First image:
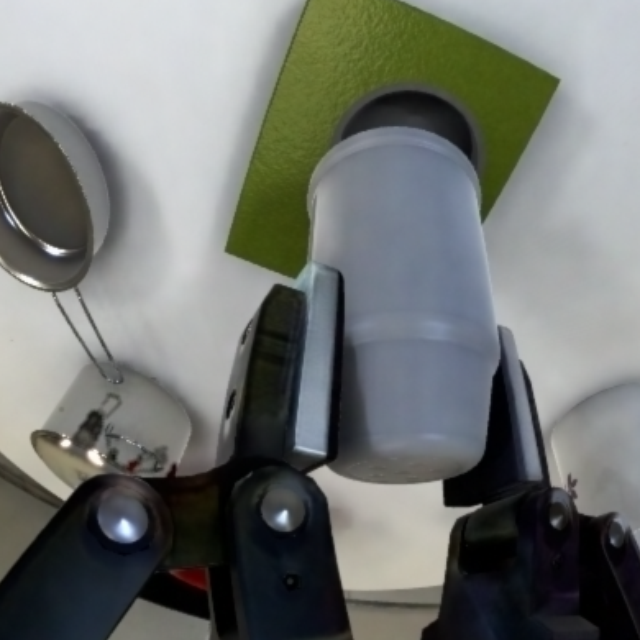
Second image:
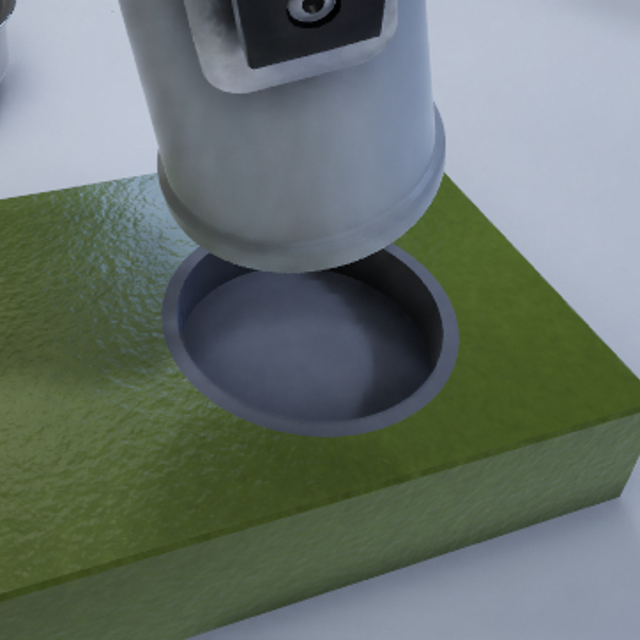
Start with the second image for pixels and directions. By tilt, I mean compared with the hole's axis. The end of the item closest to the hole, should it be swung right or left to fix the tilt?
It should be swung left.
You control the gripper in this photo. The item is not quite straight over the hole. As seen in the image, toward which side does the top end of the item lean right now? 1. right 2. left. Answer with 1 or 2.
2
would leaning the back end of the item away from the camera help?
yes
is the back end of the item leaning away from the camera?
no
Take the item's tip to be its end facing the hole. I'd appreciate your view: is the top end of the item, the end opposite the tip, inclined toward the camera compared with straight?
Yes
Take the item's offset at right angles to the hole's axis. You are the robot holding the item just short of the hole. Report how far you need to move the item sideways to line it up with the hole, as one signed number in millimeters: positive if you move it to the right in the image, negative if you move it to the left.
+4 mm
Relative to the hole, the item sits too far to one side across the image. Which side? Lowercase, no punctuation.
left
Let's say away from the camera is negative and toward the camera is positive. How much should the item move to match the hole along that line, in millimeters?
+3 mm
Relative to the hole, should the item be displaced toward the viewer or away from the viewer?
Toward the viewer
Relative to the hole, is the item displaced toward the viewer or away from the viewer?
Away from the viewer
